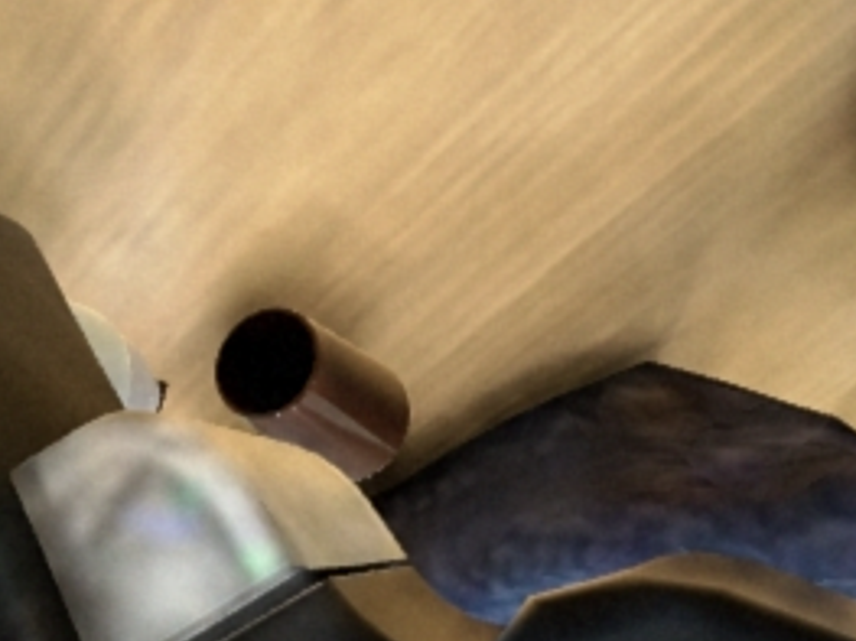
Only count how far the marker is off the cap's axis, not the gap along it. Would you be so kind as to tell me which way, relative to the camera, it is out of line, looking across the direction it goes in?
Away from the camera
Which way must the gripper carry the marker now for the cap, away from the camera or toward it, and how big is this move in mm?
Toward the camera, 3 mm.
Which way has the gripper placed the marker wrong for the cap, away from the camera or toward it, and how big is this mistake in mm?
Away from the camera, 3 mm.
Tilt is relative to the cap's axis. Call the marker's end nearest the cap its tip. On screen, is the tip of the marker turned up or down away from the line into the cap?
up
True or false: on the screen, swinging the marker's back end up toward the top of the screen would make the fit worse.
False
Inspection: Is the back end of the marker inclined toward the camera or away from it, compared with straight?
The back end is inclined 12.5° toward the camera.
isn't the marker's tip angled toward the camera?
no
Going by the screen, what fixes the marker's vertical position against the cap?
Bring it higher
